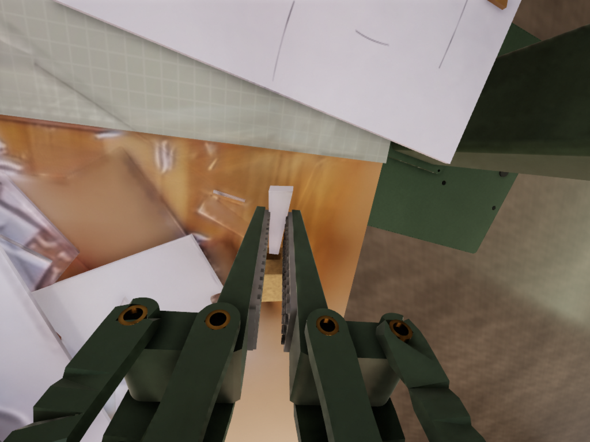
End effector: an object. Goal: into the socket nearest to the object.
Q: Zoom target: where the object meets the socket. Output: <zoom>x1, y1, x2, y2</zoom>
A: <zoom>220, 180, 320, 280</zoom>
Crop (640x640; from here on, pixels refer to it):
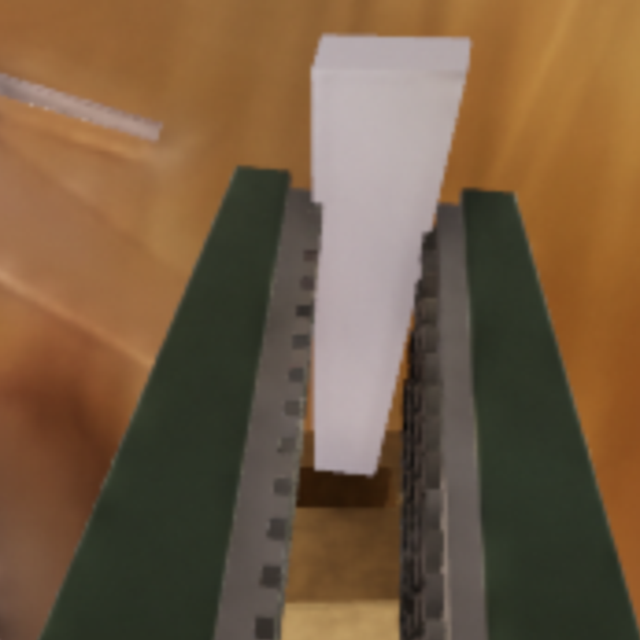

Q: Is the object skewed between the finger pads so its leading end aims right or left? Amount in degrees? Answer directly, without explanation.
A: 1 degree right

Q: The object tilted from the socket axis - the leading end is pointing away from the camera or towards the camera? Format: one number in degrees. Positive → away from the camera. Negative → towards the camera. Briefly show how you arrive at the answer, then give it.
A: If it were straight, the object would be seen about 45° from end-on
It's seen about 34° from end-on
Its back end leans 45 - 34 = 11° towards the camera, so its leading end points away from the camera
So: 11

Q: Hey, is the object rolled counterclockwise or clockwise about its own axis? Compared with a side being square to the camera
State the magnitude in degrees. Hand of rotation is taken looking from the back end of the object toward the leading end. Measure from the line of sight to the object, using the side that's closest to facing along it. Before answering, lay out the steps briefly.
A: Across its leading end, its midline runs from [315, 454] to [378, 463]
Square to the camera, that would run from [315, 455] to [378, 461]
So it's rolled about 4° clockwise
So: 4 degrees clockwise

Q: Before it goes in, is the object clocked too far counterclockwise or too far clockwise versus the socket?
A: clockwise

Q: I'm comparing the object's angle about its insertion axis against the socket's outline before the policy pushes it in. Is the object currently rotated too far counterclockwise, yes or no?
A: No.
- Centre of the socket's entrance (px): [344, 487]
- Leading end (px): [347, 458]
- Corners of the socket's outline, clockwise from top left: [293, 467], [391, 467], [396, 508], [295, 508]
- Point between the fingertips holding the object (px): [363, 314]
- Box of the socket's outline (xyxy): [293, 467, 396, 508]
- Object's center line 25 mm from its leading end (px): [362, 304]
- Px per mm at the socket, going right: 9.5
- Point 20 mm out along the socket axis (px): [360, 345]
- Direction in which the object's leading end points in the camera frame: [-0.12, 0.66, 0.74]
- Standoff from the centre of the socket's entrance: 4.7 mm
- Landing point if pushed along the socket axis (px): [343, 489]
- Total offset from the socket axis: 0.3 mm
